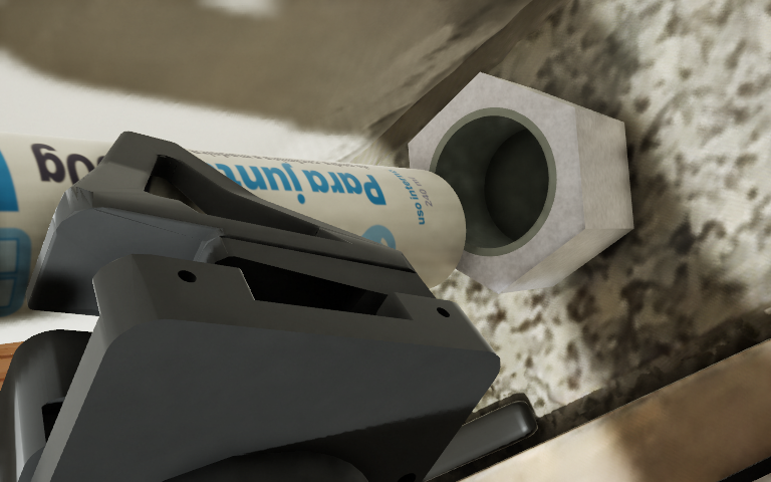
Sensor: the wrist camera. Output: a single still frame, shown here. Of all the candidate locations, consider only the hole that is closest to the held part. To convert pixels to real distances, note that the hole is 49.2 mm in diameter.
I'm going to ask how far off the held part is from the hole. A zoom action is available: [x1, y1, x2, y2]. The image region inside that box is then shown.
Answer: [250, 0, 660, 410]
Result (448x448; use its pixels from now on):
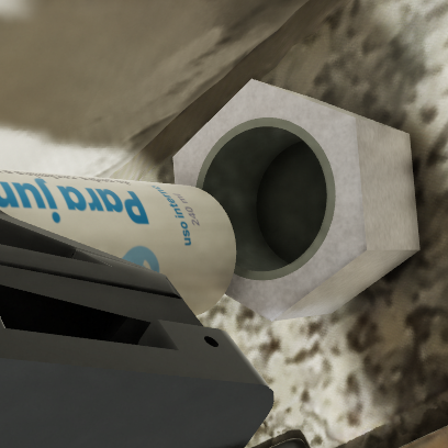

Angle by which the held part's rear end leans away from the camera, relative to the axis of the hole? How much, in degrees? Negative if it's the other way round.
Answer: 0

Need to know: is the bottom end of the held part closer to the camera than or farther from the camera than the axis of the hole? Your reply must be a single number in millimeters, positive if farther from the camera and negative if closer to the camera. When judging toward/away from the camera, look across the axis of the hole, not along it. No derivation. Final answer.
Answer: 28.3

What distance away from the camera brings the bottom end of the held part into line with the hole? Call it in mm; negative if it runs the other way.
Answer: -28.3

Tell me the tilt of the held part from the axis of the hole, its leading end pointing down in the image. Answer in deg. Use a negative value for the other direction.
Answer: 0

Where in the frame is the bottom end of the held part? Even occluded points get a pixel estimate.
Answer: (180, 251)

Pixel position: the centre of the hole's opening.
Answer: (260, 199)

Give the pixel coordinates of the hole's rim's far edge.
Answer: (201, 198)

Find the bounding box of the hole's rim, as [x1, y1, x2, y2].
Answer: [201, 126, 326, 271]

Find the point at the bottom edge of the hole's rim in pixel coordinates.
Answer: (257, 271)

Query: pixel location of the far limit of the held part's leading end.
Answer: (129, 248)

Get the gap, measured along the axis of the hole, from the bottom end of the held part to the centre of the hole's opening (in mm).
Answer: 6.6

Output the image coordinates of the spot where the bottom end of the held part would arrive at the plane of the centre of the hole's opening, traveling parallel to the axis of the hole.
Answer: (191, 251)

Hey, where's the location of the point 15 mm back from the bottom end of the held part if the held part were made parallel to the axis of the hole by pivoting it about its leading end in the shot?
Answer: (153, 251)
